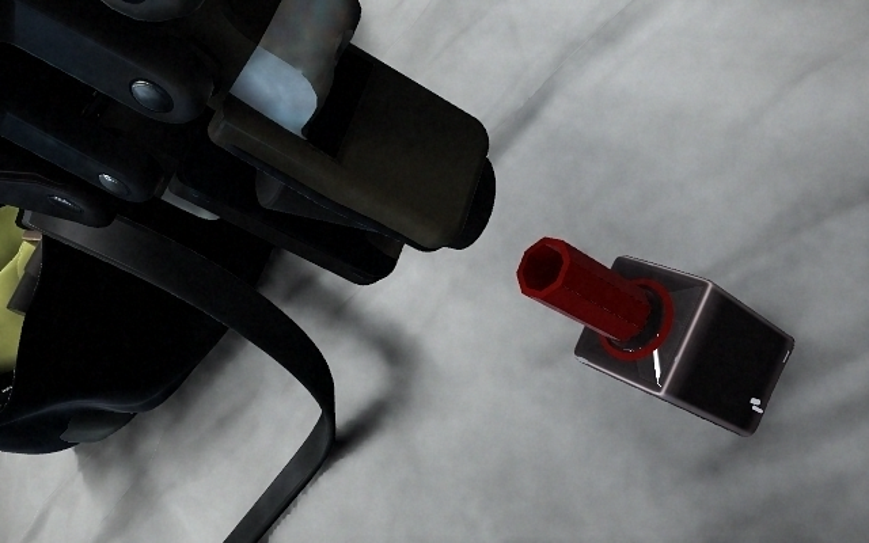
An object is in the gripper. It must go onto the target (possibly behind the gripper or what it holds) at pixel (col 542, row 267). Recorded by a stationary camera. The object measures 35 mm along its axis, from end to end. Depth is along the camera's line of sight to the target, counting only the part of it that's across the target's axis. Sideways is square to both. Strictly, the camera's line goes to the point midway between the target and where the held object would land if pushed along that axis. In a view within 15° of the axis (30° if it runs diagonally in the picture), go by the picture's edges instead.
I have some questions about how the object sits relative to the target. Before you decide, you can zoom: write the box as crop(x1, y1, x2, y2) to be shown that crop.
crop(370, 100, 610, 340)
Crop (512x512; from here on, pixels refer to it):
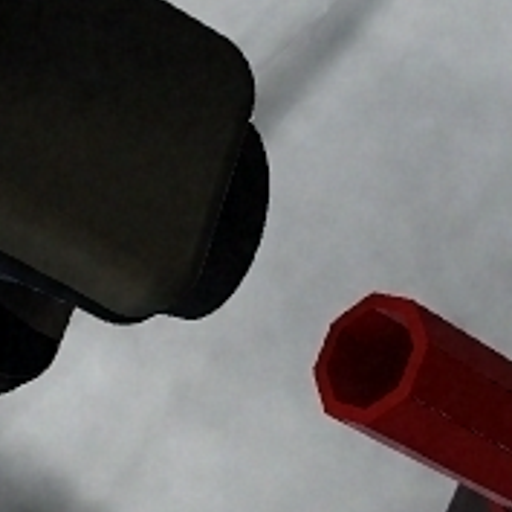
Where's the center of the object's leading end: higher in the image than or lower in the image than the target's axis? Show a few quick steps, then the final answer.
Leading end at (210, 217), target at (368, 357)
Gap along the axis ≈ 22.8 mm
Pushed straight on, it lands at (385, 319)
Its miss has a component of 40.8 px toward the top of the picture
Scale that way ≈ 11.32 px/mm
Offset = 40.8 / 11.32 = 3.6 mm
Answer: higher
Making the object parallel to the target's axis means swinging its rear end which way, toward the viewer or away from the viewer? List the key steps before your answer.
If it were straight, the object would be seen about 52° from end-on
It's seen about 59° from end-on
Its rear end leans 59 - 52 = 7° away from the viewer, so its leading end points toward the viewer
Answer: toward
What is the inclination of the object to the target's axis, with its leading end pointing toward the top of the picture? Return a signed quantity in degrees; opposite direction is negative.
13
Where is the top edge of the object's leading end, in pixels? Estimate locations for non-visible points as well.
(243, 115)
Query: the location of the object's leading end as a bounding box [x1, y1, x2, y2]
[155, 113, 271, 320]
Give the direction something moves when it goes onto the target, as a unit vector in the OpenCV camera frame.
[0.71, 0.34, 0.62]
